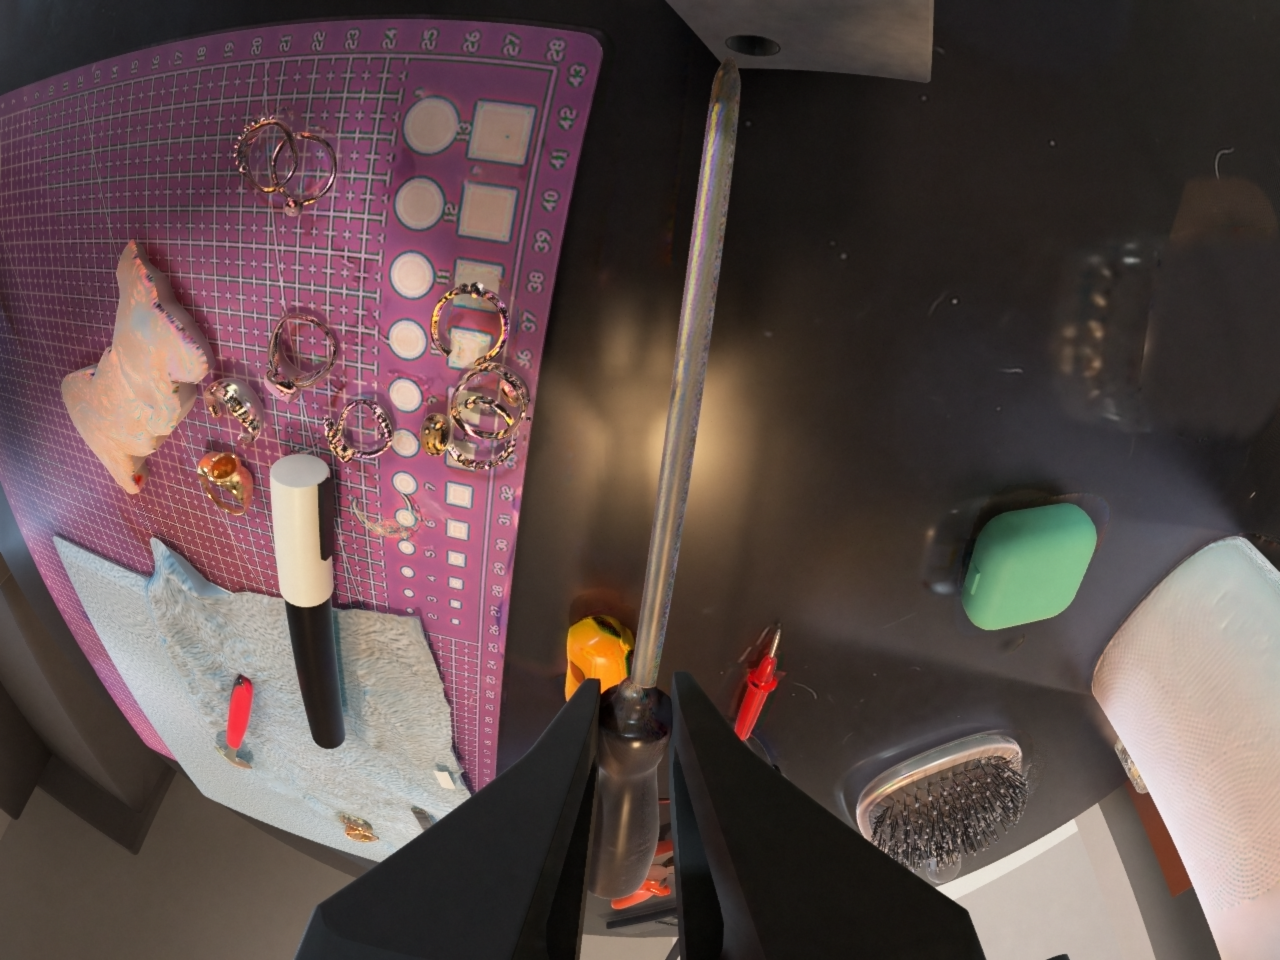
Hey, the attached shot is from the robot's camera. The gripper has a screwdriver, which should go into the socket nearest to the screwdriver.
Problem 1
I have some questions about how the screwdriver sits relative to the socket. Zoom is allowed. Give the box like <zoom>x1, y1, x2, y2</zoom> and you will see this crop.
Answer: <zoom>580, 0, 890, 310</zoom>
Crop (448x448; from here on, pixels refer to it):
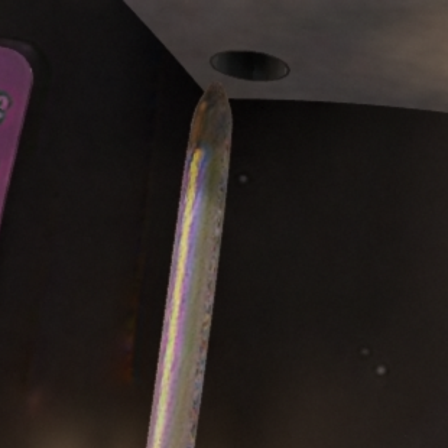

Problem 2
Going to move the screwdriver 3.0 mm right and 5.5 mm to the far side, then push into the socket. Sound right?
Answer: Not yet. Tilt the screwdriver's tail end 2.0° to the near side, pivoting on its leading end. Then make that move, and slide it straight in.
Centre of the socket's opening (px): (249, 66)
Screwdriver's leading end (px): (217, 82)
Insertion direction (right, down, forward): [0.11, -0.93, -0.34]
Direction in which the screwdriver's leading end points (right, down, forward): [0.13, -0.92, -0.38]
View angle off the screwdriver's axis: 68.4°
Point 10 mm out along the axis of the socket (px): (241, 150)
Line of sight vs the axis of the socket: 65.0°
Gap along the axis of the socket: 4.8 mm
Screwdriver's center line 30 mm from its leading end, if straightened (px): (183, 377)
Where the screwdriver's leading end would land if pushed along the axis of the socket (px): (221, 40)
